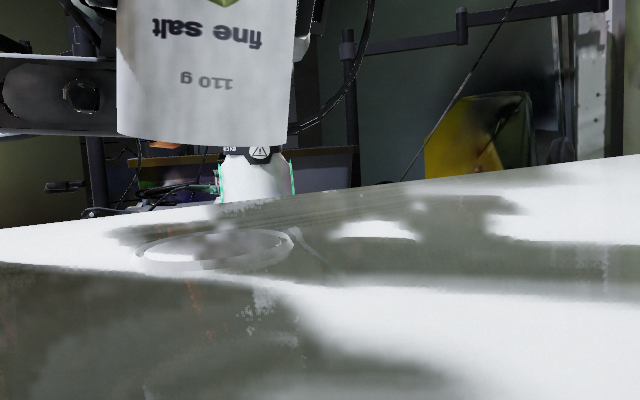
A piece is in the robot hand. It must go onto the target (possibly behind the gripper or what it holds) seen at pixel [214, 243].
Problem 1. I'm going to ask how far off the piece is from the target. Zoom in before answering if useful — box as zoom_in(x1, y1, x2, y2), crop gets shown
zoom_in(40, 0, 400, 360)
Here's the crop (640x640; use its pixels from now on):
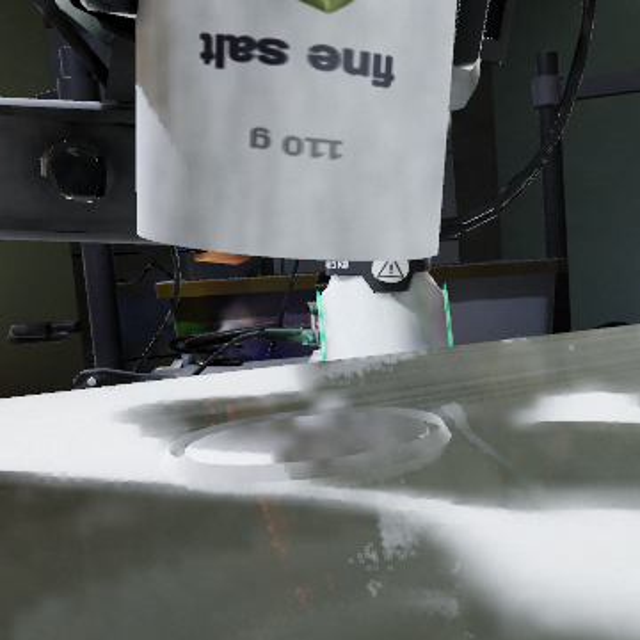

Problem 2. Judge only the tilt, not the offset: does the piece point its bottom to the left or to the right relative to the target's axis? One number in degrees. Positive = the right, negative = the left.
-7

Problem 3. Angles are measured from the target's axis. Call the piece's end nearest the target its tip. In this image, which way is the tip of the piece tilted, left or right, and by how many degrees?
Left, 7 degrees

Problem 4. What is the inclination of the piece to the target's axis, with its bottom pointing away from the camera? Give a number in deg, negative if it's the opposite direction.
8

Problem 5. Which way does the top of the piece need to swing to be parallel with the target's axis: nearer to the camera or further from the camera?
Further

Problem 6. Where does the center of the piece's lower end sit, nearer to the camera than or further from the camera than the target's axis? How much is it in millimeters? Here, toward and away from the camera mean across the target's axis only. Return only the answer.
0.5 mm further
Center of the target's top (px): (309, 433)
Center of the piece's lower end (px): (293, 240)
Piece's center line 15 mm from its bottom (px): (297, 130)
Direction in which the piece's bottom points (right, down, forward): [-0.09, 0.97, 0.22]
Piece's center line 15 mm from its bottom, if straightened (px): (284, 131)
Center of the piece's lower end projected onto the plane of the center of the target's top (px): (310, 432)
